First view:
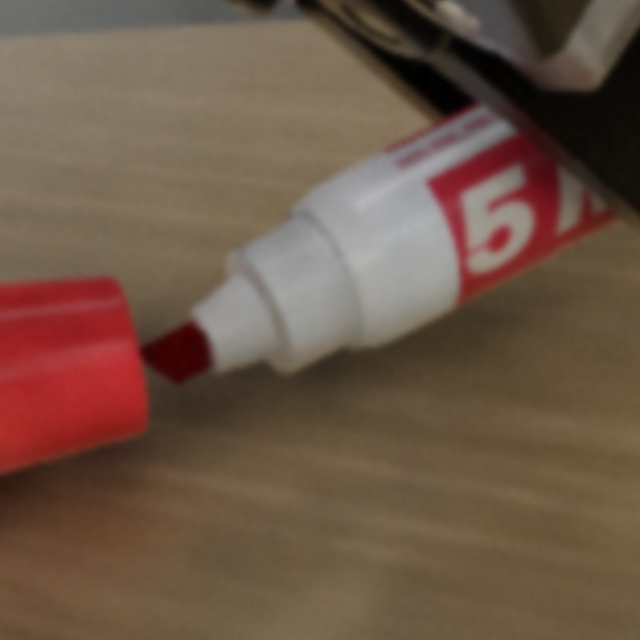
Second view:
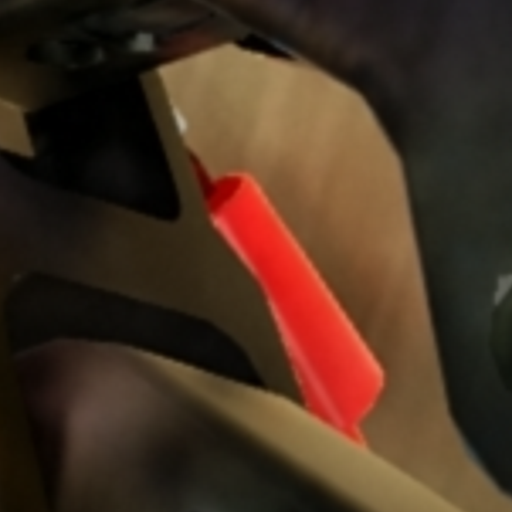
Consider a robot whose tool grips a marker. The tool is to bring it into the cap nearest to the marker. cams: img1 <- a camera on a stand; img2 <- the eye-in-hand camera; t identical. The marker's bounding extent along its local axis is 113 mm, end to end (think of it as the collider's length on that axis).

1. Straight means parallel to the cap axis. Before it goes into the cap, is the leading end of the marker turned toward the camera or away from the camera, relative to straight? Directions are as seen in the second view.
away
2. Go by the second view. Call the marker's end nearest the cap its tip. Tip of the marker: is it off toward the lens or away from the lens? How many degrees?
Away from the lens, 8°
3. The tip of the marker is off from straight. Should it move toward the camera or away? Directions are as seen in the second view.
toward
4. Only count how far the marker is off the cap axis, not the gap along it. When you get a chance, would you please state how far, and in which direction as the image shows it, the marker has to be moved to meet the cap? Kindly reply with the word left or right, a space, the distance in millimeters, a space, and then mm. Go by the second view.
left 3 mm
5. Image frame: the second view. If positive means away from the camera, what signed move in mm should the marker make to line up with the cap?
+1 mm
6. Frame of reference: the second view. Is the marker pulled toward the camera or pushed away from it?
pulled
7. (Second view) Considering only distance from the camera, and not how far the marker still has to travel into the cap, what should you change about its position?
Move it farther from the camera
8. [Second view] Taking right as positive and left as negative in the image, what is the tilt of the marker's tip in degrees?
14°
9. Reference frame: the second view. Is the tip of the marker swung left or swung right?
It's swung right.
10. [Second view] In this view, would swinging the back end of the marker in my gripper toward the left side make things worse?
Yes
